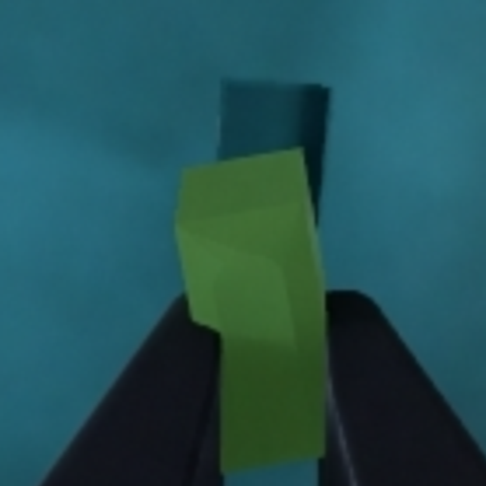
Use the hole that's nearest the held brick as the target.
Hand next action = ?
Twist the held brick 15° clockwise, as seen from its tail end. Then push it straight in.

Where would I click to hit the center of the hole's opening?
[268, 188]

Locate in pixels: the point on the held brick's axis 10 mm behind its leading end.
[261, 341]

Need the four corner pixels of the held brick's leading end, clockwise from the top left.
[183, 168], [301, 147], [342, 377], [226, 397]

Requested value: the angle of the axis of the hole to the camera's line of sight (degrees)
19°

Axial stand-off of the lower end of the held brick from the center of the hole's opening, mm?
18 mm

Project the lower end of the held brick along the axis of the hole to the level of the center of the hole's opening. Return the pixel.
[267, 184]
